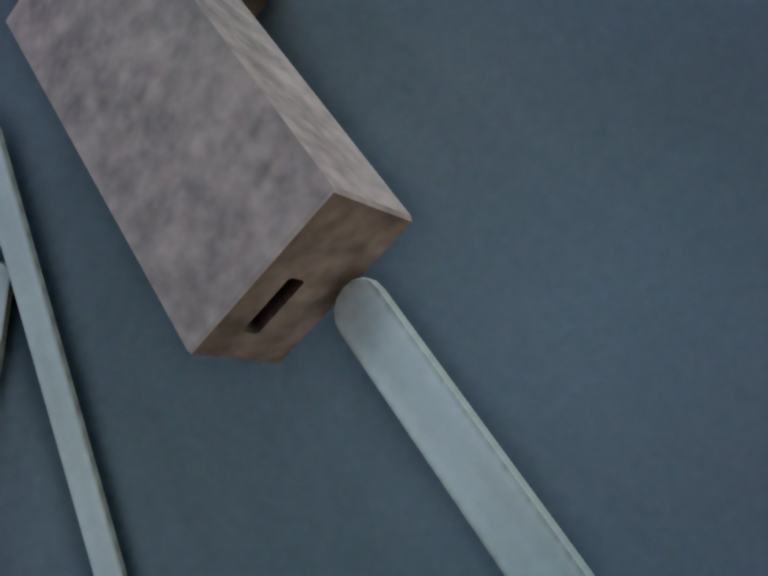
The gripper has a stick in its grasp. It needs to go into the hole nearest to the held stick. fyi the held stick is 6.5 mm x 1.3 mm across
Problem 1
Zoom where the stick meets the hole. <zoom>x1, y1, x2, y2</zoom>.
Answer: <zoom>210, 170, 600, 560</zoom>
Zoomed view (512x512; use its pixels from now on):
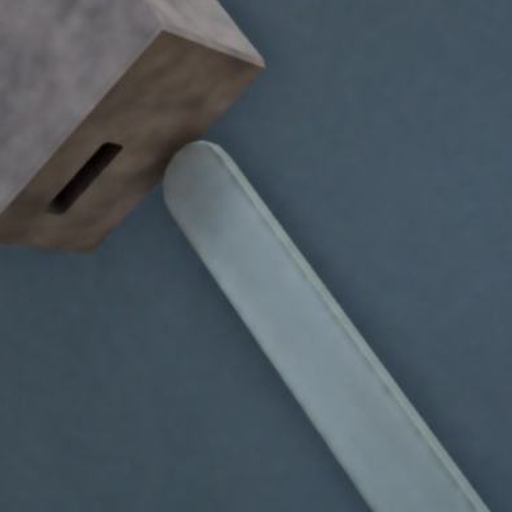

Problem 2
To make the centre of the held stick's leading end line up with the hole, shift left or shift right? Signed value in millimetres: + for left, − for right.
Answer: 7

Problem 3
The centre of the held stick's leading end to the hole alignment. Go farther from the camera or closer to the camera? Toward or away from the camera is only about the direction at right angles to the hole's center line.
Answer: Closer

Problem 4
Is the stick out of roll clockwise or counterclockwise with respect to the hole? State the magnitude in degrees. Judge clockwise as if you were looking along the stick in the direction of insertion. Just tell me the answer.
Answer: Counterclockwise, 8 degrees

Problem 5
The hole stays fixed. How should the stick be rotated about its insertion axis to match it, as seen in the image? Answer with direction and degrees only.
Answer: clockwise 8 degrees

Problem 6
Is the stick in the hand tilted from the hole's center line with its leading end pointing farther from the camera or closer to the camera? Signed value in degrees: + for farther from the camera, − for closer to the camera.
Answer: -1
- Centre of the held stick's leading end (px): (178, 155)
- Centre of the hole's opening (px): (83, 179)
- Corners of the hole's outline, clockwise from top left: (105, 141), (125, 146), (62, 215), (41, 212)
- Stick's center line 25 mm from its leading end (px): (375, 434)
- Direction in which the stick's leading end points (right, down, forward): [-0.53, -0.72, 0.45]
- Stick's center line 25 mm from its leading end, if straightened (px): (372, 434)
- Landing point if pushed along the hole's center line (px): (172, 146)
